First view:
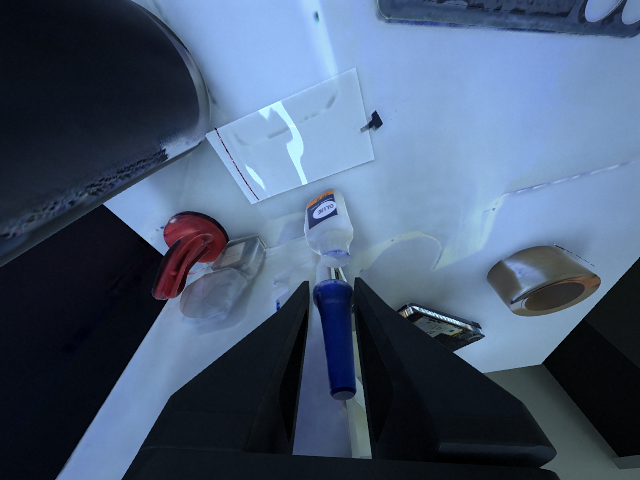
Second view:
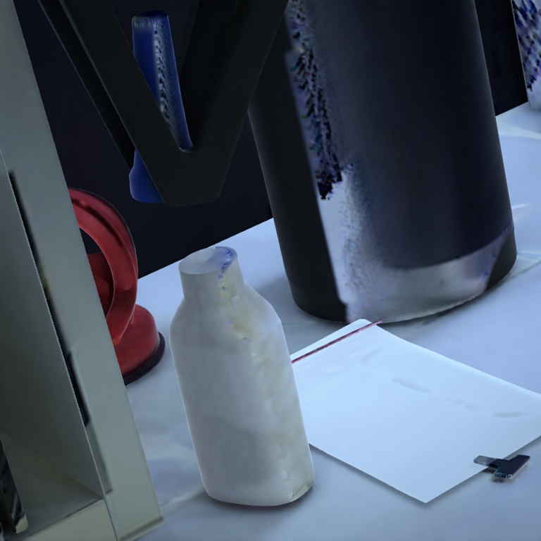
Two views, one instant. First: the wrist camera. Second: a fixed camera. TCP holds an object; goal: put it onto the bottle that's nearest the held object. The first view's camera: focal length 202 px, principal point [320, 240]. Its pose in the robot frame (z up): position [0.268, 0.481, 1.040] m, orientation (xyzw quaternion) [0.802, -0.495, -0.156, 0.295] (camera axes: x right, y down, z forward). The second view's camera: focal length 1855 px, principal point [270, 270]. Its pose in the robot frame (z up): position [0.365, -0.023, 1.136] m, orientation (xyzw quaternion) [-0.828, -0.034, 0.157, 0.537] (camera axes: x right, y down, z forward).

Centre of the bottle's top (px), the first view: [336, 259]
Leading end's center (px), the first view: [332, 292]
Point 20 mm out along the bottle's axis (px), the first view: [340, 284]
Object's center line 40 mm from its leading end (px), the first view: [341, 370]
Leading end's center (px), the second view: [170, 189]
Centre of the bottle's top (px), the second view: [207, 259]
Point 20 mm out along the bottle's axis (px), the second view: [190, 193]
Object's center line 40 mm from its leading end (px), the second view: [148, 48]
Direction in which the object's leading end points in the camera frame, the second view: [0.13, 0.93, 0.35]
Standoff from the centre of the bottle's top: 21.5 mm
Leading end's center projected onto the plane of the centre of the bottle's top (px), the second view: [188, 260]
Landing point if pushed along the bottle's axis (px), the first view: [329, 264]
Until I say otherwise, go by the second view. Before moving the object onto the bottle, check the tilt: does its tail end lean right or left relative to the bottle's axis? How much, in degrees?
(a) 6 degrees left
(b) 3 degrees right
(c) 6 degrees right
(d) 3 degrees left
c
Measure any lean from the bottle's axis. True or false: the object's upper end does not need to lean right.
true
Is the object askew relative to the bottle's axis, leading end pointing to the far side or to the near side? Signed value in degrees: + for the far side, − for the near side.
-1
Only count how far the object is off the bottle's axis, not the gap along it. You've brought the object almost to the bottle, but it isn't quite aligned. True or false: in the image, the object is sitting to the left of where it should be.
True
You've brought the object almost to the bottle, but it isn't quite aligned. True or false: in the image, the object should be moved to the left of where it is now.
False
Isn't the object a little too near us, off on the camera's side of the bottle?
No
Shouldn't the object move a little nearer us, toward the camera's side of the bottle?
Yes
